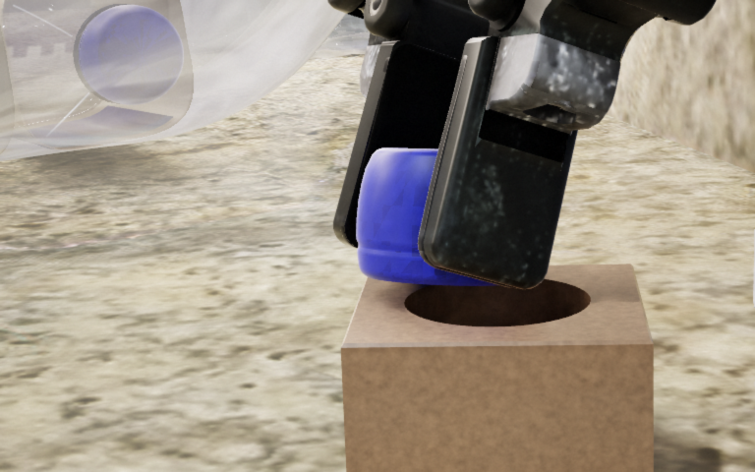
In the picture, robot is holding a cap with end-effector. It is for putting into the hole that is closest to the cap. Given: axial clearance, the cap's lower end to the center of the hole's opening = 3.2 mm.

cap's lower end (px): (444, 280)
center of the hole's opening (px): (497, 300)
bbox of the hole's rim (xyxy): [404, 276, 590, 326]
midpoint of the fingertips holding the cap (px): (430, 260)
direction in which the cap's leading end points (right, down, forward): [-0.02, 1.00, 0.08]
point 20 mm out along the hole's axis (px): (494, 187)
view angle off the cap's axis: 84°
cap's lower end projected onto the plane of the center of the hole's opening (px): (445, 297)

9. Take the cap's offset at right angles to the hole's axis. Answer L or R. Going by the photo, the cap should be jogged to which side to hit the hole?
R

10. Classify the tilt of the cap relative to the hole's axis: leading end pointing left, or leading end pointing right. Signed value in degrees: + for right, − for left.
-3

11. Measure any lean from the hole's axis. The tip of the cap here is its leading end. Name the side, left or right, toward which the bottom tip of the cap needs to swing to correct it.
right

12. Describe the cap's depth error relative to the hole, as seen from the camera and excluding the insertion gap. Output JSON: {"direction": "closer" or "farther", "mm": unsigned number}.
{"direction": "farther", "mm": 3}

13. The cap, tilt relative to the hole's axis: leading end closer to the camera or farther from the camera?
closer

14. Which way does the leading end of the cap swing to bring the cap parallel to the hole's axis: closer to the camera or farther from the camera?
farther
